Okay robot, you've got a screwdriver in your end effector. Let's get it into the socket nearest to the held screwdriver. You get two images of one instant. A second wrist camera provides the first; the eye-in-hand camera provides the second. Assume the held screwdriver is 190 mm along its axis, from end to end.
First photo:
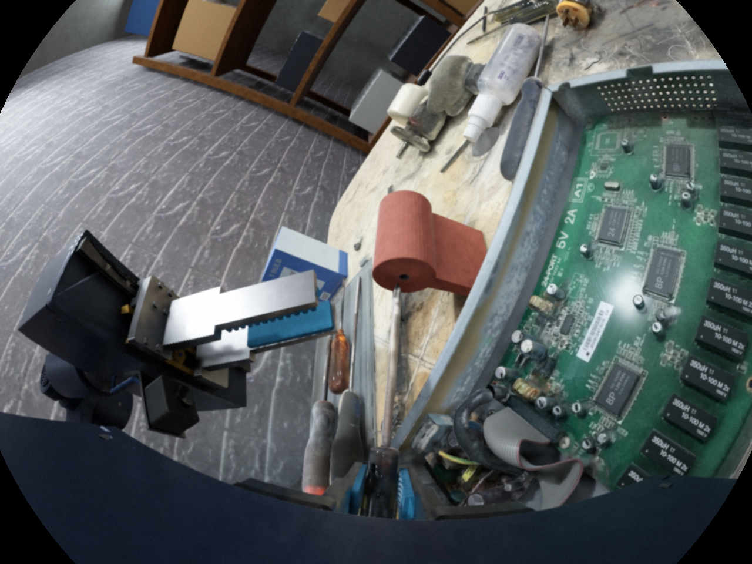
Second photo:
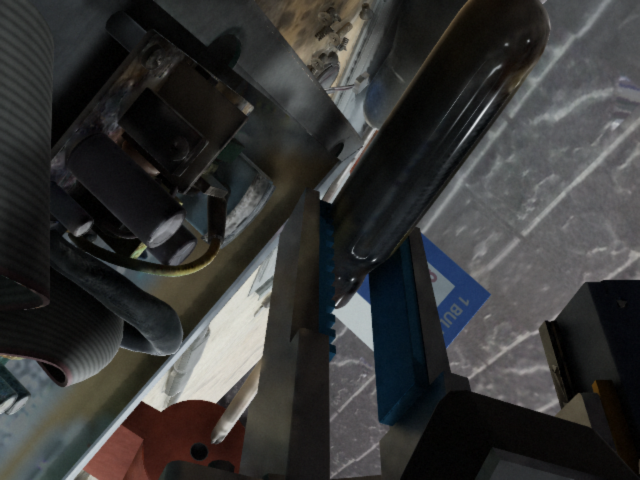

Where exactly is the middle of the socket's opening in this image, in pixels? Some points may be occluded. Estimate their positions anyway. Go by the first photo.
[404, 276]

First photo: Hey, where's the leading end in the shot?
[398, 283]

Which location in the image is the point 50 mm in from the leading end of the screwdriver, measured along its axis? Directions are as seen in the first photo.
[392, 361]

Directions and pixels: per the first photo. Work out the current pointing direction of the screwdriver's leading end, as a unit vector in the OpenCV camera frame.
[0.09, -0.88, 0.47]

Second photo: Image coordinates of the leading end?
[212, 442]

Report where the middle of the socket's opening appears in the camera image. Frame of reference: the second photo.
[199, 451]

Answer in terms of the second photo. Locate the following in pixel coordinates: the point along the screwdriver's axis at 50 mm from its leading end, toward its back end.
[259, 375]

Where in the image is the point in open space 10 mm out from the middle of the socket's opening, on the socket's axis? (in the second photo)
[206, 441]

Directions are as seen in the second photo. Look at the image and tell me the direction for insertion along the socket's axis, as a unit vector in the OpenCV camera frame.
[-0.37, 0.57, 0.73]

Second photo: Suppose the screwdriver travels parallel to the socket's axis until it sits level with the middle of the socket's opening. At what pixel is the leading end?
[210, 445]

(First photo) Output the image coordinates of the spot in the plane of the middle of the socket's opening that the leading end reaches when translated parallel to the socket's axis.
[398, 279]

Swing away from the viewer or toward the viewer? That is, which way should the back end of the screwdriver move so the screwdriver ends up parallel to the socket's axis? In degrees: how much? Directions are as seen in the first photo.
toward, 4 degrees

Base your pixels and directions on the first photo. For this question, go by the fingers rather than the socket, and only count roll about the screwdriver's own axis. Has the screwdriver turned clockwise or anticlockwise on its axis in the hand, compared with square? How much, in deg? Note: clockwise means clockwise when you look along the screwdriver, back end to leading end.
anticlockwise, 8 degrees

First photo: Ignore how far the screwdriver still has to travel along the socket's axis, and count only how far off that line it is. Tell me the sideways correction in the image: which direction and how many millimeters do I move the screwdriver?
Right, 3.7 mm

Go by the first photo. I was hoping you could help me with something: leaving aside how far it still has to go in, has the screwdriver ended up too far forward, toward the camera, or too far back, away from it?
back
